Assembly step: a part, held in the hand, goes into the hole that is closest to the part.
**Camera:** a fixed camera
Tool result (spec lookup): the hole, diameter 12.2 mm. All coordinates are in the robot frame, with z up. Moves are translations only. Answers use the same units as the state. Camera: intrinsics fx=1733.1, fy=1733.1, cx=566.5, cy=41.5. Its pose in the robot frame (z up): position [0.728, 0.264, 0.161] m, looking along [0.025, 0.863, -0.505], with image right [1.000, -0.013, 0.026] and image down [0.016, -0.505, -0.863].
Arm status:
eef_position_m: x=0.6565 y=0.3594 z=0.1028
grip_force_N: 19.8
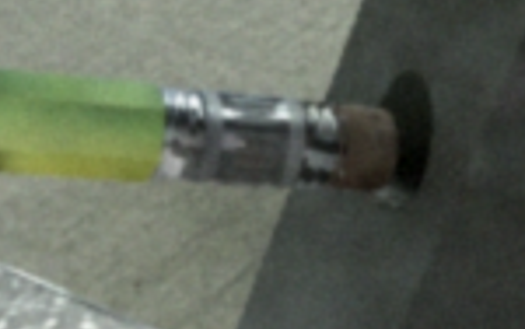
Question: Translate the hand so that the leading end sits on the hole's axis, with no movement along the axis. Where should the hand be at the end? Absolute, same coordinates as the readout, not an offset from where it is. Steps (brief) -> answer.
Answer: Now at x=0.6565 y=0.3594 z=0.1028
Move by x=-0.0006 y=0.0016 z=0.0000
x: 0.6565 - 0.0006 = 0.6559
y: 0.3594 + 0.0016 = 0.3610
z: 0.1028 + 0.0000 = 0.1028
Answer: x=0.6559 y=0.3610 z=0.1028
